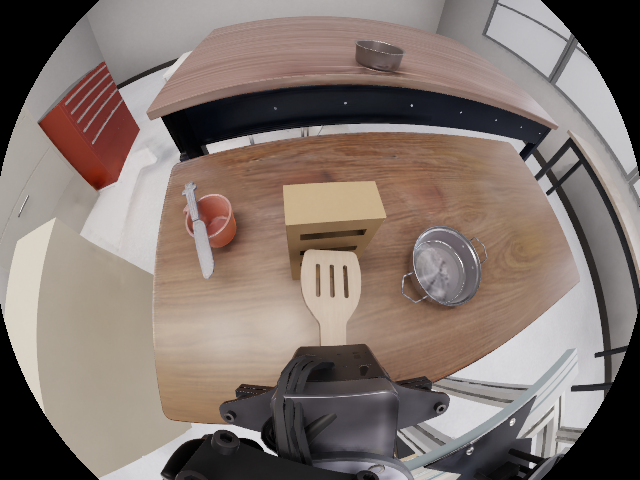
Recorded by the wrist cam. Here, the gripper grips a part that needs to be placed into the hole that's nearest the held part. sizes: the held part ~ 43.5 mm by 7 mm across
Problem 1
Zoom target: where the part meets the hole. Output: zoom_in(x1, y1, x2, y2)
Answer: zoom_in(230, 190, 390, 350)
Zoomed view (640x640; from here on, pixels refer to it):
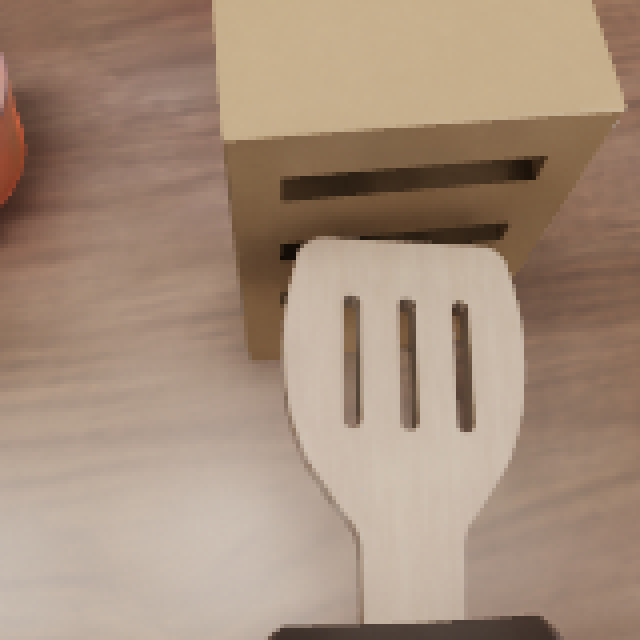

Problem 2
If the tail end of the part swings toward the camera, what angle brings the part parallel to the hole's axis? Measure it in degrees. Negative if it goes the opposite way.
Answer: -3

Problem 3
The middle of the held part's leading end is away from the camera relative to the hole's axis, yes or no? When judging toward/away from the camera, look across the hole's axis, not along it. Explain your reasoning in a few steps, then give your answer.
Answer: Leading end at [399, 247], hole at [395, 242]
Gap along the axis ≈ 4.0 mm
Pushed straight in, it lands at [396, 228]
Its miss has a component of 13.2 px toward the camera
Scale that way ≈ 1.92 px/mm
Offset = 13.2 / 1.92 = 6.9 mm
So: No

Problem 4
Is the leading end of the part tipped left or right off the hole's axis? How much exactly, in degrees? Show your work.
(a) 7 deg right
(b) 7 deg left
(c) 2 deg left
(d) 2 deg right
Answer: Leading end at [399, 247]
50 mm back along its center line: [406, 514]
If it were straight, that would be at [442, 512]
The difference has a component of 35.6 px left
At about 5.83 px/mm, that's 35.6 / 5.83 = 6.1 mm
Its tail end leans asin(6.1 / 50) = 7° that way, so its leading end points right
So: a

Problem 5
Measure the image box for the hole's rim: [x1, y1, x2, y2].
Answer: [280, 221, 511, 261]

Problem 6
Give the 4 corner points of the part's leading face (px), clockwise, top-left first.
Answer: [305, 235], [496, 244], [487, 258], [302, 251]

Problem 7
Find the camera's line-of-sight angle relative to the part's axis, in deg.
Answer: 66 deg

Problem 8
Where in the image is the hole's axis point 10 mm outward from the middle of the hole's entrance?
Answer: [403, 289]

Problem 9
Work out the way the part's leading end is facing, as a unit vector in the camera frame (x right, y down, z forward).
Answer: [-0.01, -0.89, 0.46]
